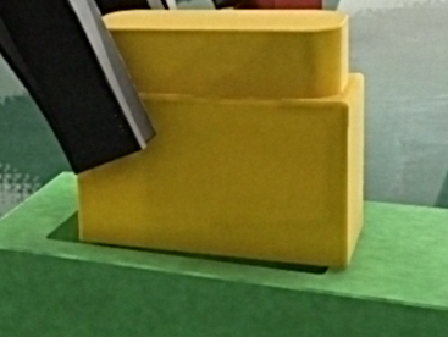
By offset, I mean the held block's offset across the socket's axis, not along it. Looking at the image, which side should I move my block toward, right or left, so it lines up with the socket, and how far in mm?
Left, 5.6 mm
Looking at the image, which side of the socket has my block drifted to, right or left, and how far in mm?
Right, 5.6 mm
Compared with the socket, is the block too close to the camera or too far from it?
Too close
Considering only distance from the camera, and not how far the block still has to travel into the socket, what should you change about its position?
Move it farther from the camera
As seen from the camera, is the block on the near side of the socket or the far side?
near
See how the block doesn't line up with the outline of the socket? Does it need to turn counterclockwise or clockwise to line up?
clockwise
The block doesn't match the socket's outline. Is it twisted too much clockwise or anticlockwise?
anticlockwise
